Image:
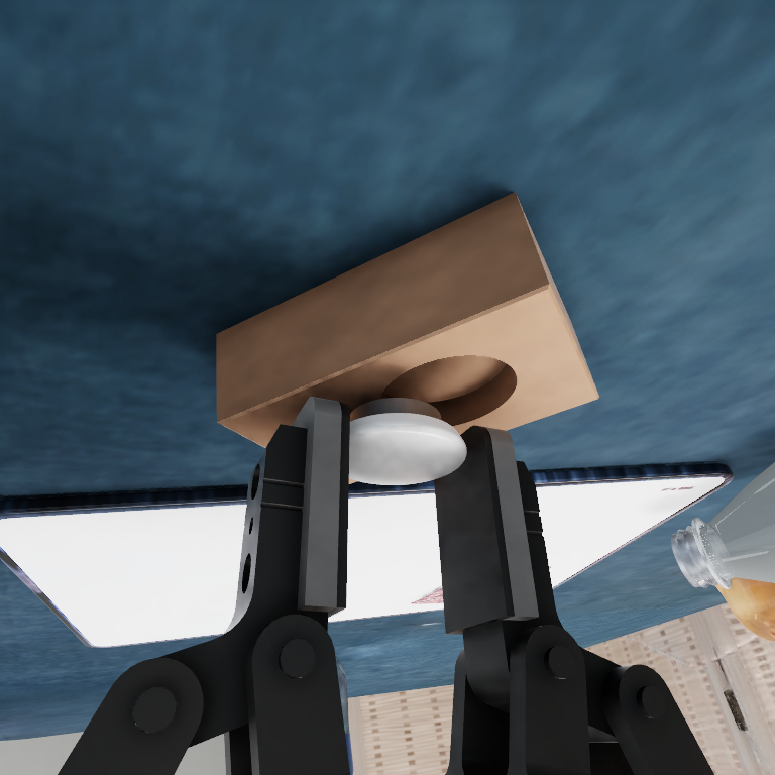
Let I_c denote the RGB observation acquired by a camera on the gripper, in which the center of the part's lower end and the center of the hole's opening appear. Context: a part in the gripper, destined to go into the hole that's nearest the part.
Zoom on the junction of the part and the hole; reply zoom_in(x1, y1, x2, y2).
zoom_in(150, 240, 550, 640)
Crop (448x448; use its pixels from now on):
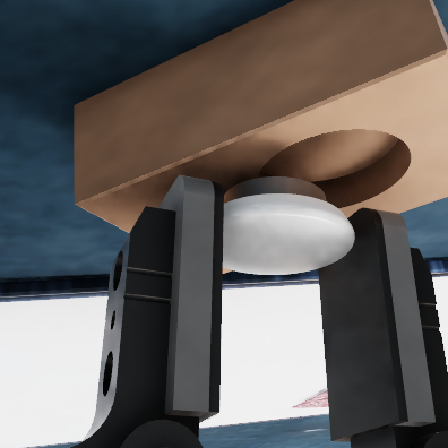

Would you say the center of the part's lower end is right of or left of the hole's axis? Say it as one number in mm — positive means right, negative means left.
-12.0

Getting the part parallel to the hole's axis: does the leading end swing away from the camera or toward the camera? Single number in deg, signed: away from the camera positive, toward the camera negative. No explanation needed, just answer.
0

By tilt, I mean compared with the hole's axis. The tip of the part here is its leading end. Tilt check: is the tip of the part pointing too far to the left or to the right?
right
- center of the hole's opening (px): (333, 174)
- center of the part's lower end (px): (274, 201)
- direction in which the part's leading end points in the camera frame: [-0.02, -0.87, 0.50]
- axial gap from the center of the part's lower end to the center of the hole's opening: 4.1 mm
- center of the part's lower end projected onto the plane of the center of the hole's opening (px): (270, 182)
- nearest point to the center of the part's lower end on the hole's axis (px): (338, 192)
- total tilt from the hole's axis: 8 degrees
